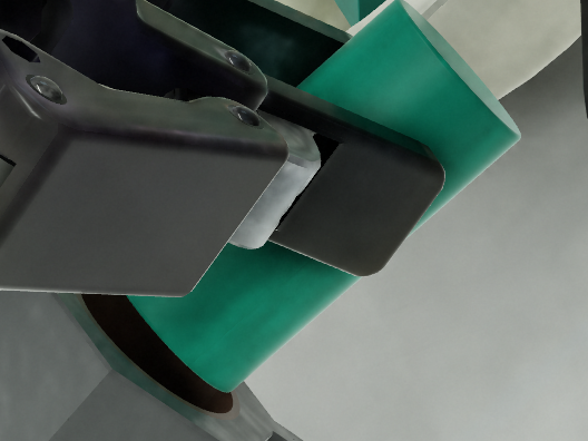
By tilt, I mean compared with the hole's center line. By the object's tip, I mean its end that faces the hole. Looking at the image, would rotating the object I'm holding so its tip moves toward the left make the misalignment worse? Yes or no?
Yes
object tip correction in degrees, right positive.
7.1
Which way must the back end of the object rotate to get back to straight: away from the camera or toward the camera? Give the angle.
Toward the camera, 6.4°
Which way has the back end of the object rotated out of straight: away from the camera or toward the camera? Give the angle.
Away from the camera, 6.4°
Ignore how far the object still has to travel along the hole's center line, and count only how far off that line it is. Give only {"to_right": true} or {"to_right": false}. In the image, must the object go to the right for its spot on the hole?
{"to_right": true}
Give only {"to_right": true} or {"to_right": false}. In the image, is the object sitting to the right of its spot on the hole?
{"to_right": false}
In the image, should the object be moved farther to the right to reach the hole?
Yes
